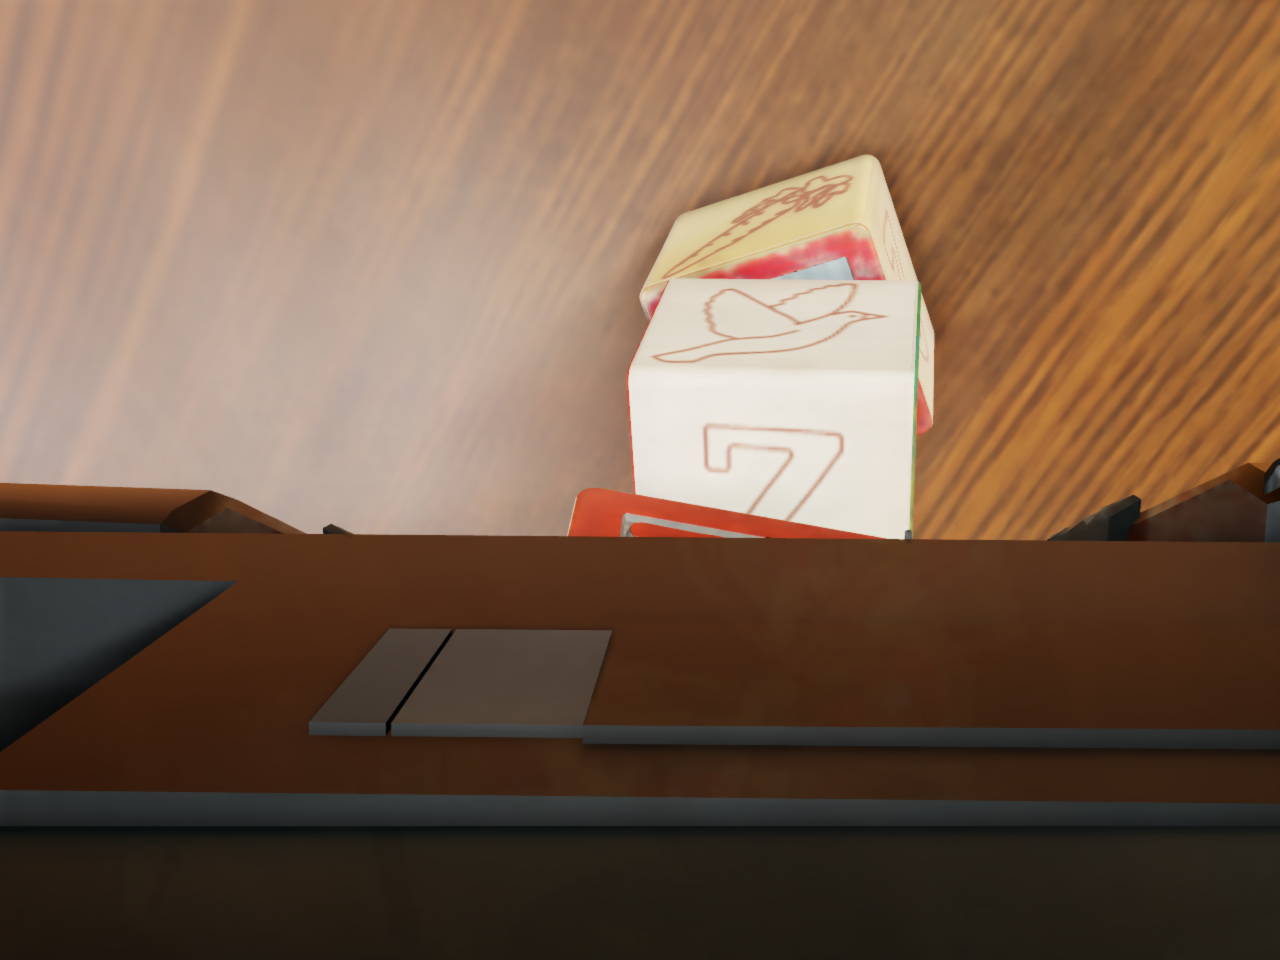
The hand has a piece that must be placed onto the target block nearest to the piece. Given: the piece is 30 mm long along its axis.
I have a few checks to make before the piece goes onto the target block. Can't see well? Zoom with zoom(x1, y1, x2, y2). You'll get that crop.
zoom(460, 170, 1180, 890)
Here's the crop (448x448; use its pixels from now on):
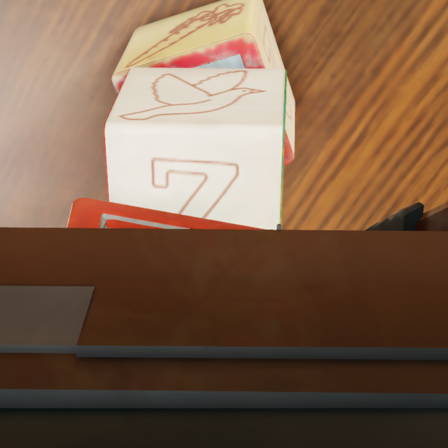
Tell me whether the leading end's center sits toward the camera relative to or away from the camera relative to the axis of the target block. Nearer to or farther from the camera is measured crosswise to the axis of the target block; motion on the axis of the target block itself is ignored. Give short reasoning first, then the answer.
Leading end at (165, 309), target block at (193, 205)
Gap along the axis ≈ 35.7 mm
Pushed straight on, it lands at (191, 189)
Its miss has a component of 14.6 px toward the camera
Scale that way ≈ 5.03 px/mm
Offset = 14.6 / 5.03 = 2.9 mm
Final answer: toward
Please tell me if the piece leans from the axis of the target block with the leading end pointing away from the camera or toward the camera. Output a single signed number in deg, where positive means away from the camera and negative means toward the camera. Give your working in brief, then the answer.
Leading end at (165, 309)
10 mm back along its center line: (164, 349)
If it were straight, that would be at (155, 353)
The difference has a component of 5.7 px toward the camera
At about 6.08 px/mm, that's 5.7 / 6.08 = 0.9 mm
Its back end leans asin(0.9 / 10) = 5° that way, so its leading end points away from the camera
Final answer: 5
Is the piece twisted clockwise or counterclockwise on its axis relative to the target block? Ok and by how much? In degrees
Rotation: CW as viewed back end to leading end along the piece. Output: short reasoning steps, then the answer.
Across its leading end, its midline runs from (58, 290) to (270, 327)
Matched to the target block, that would run from (57, 310) to (274, 307)
So it's rolled about 12° clockwise
Final answer: clockwise, 12°
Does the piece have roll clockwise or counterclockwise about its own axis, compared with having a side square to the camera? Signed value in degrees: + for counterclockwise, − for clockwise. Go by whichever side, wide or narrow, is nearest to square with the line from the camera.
-10
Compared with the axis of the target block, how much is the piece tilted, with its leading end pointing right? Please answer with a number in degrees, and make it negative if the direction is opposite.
-6
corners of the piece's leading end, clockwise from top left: (74, 193), (297, 233), (246, 413), (44, 378)
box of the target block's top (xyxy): [101, 125, 285, 280]
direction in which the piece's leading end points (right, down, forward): [0.06, -0.41, 0.91]
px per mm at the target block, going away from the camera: 5.0
